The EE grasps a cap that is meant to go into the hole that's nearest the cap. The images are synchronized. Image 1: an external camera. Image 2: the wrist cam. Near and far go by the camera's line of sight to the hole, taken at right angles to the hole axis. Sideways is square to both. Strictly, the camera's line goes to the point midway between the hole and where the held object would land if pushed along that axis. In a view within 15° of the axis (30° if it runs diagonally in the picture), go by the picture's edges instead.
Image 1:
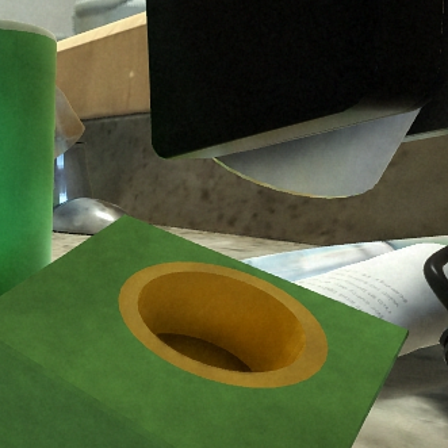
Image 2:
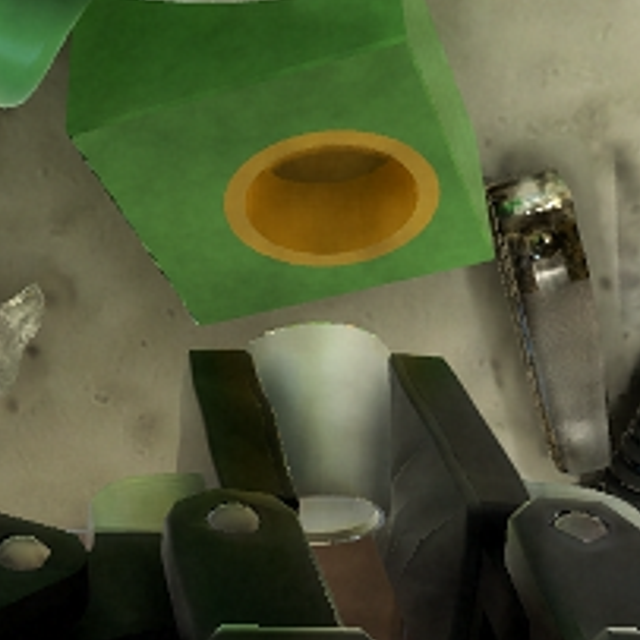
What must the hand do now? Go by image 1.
Swing the cap's rear end 4.2 degrees to the left, pivoting on its leading end. Move the cap 3.3 mm further from the camera. Then guide it straight in.
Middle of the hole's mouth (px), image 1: (218, 316)
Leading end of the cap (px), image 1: (282, 155)
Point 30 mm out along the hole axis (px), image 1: (333, 71)
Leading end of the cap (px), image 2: (312, 359)
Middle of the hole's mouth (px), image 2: (330, 201)
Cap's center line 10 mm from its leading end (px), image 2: (318, 438)
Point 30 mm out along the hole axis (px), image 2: (346, 410)
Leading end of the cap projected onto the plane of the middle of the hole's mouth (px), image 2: (303, 206)
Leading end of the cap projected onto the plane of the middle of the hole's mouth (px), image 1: (204, 326)

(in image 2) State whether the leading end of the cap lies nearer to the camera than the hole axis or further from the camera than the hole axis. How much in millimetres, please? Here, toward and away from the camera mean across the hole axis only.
0.5 mm further

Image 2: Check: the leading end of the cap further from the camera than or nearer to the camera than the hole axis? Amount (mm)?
0.5 mm further
